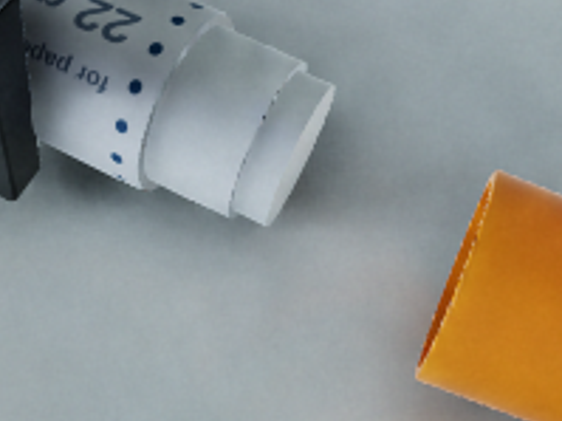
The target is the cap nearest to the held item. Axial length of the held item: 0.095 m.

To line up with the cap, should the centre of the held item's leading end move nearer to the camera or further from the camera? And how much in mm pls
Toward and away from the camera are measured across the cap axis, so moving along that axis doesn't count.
Can't tell exactly from this view: somewhere between 15.0 mm nearer and 7.0 mm further. A closer look or another angle would help.

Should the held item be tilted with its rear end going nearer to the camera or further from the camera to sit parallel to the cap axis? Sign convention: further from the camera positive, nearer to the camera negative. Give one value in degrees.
7

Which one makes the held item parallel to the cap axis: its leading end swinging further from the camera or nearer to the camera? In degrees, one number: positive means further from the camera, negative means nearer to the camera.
-7

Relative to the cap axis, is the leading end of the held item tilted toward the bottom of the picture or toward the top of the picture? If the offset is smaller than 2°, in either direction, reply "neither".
down

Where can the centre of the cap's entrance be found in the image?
[455, 273]

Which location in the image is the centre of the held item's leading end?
[300, 156]

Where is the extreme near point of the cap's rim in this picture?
[459, 280]

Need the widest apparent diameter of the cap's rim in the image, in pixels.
202

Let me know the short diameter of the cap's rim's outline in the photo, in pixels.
11

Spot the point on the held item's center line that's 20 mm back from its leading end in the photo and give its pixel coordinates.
[173, 97]

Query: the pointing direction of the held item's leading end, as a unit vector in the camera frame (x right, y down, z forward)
[0.90, 0.43, 0.05]

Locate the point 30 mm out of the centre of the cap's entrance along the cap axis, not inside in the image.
[232, 187]

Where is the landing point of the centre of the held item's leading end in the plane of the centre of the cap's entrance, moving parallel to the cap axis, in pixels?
[472, 221]
